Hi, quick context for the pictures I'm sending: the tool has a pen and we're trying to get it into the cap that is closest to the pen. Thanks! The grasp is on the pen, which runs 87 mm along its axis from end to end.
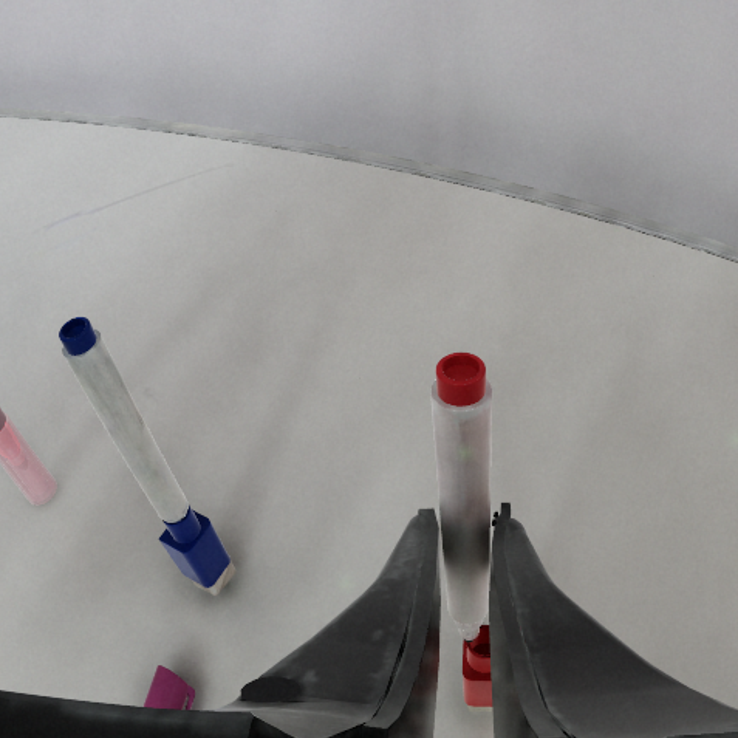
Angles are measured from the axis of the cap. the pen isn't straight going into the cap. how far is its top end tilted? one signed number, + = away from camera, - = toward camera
+5°

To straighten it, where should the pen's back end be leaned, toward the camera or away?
It should be leaned toward the camera.

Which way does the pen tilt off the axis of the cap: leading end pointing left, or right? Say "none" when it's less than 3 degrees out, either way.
none

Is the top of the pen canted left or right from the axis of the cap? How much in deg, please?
left, 1 degree

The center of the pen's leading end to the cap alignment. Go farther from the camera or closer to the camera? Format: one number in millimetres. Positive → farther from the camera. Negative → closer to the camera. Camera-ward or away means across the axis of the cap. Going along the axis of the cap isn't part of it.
-0.1
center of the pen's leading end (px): [469, 638]
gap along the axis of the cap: 1.1 mm
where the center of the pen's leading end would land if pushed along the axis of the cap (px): [469, 640]
